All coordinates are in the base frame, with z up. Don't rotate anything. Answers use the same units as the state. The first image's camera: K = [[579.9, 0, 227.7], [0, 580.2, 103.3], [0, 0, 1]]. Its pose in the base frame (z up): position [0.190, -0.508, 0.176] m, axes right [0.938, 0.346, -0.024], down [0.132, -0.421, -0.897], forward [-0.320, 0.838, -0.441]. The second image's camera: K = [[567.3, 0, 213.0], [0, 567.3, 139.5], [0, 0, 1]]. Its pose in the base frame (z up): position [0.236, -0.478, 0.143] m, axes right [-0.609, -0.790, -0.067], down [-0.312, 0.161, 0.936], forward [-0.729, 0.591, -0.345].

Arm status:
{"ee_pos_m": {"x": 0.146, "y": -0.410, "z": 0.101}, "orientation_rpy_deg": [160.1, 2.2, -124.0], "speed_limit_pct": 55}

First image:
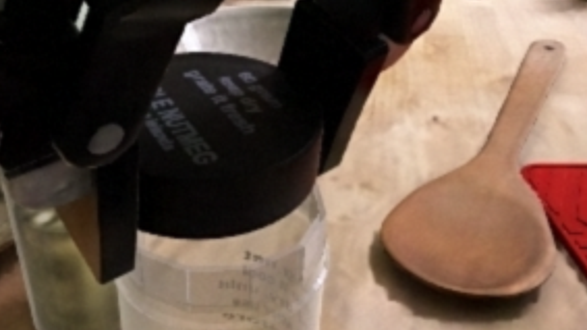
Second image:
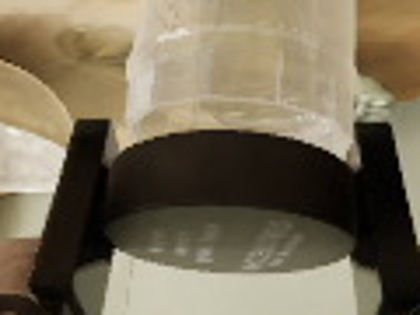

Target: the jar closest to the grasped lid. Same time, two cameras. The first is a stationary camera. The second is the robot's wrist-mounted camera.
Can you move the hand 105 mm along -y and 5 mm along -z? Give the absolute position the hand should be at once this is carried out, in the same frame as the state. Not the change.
{"x": 0.146, "y": -0.515, "z": 0.096}

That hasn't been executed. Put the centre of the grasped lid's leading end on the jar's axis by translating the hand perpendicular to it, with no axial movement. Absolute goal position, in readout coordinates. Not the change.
{"x": 0.152, "y": -0.415, "z": 0.101}
